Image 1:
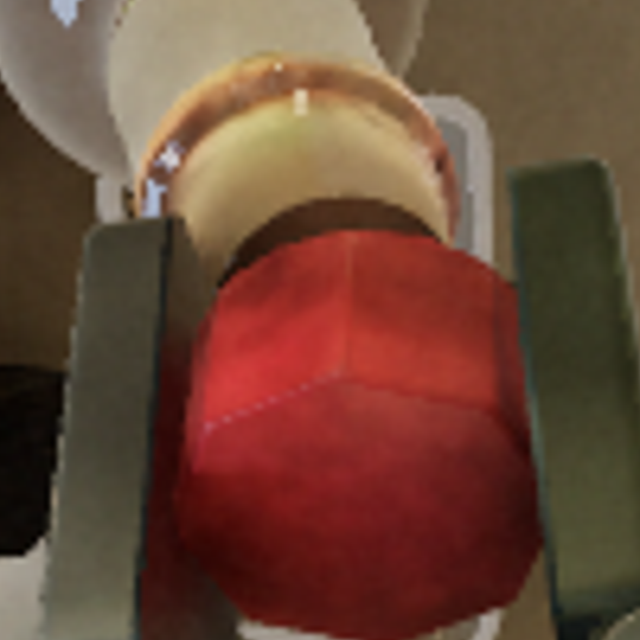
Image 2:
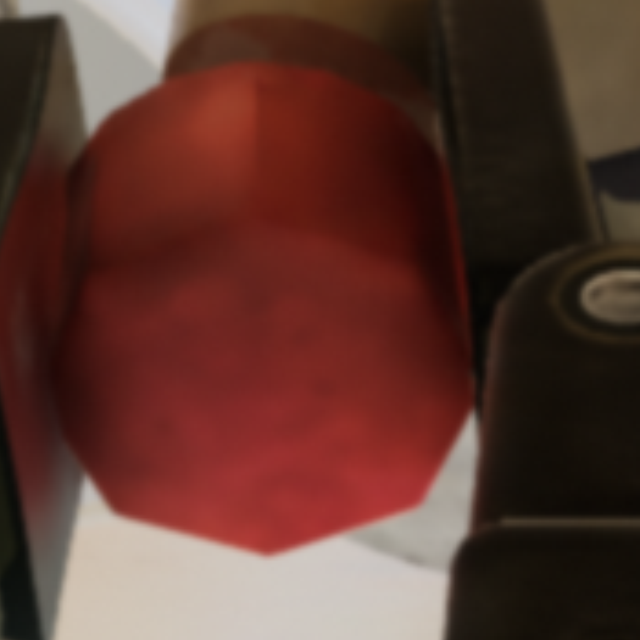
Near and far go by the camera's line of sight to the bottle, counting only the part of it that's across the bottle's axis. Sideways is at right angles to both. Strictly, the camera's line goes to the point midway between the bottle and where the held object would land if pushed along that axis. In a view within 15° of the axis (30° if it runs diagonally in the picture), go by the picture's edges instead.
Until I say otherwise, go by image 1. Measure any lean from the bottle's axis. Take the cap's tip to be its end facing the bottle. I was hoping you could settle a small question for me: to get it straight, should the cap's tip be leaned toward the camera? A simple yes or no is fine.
No
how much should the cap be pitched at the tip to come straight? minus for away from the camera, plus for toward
-10°
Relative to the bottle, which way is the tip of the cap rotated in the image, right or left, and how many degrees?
Right, 16 degrees
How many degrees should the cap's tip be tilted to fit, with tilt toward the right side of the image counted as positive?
-16°
